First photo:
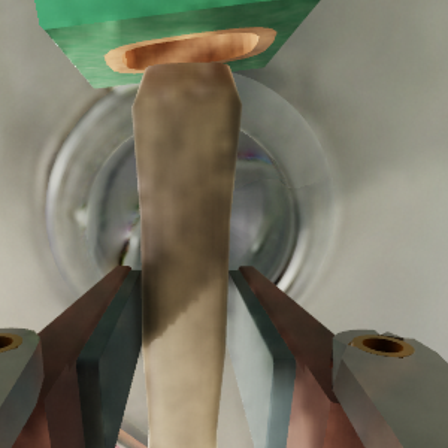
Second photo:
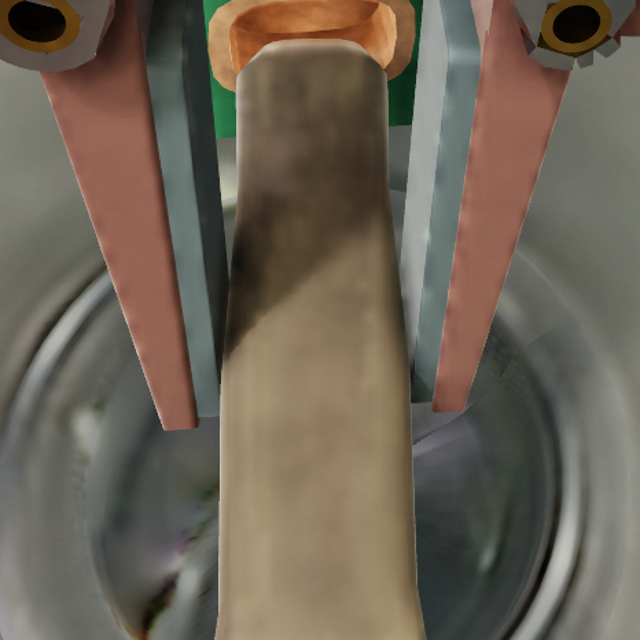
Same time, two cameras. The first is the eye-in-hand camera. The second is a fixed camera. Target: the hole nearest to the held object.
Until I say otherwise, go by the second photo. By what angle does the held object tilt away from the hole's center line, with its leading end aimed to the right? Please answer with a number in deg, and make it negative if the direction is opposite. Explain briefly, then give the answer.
Leading end at (313, 62)
50 mm back along its center line: (317, 287)
If it were straight, that would be at (358, 298)
The difference has a component of 38.4 px to the left
At about 7.47 px/mm, that's 38.4 / 7.47 = 5.1 mm
Its back end leans asin(5.1 / 50) = 6° that way, so its leading end points to the right
Answer: 6
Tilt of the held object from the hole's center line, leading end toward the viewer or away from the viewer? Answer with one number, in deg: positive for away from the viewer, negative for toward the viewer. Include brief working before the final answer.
If it were straight, the held object would be seen about 41° from end-on
It's seen about 37° from end-on
Its back end leans 41 - 37 = 4° toward the viewer, so its leading end points away from the viewer
Answer: 4
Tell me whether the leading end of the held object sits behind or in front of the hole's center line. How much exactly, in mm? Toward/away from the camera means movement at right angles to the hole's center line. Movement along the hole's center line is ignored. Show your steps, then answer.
The second photo: leading end at (313, 62), hole at (314, 43)
The first photo: leading end at (187, 65), hole at (189, 53)
Let g be the gap along the axis, d the offset away from the second photo's camera, and s the offset to the right in the second photo
s ≈ -0.8 mm
In the second photo it looks 3.1 mm out along the axis: 0.65 g + 0.76 d = 3.1
In the first photo it looks 2.2 mm out along the axis: 0.97 g + 0.23 d - 0.02 s = 2.2
Solving: g = 1.6 mm, d = 2.7 mm
Answer: behind, 2.7 mm
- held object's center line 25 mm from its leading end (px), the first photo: (186, 188)
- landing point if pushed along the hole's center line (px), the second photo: (312, 56)
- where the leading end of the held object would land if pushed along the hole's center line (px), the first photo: (187, 57)
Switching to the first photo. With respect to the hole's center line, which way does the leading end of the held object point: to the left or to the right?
right
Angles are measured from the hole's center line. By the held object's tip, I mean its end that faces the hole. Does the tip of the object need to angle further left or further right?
Further left
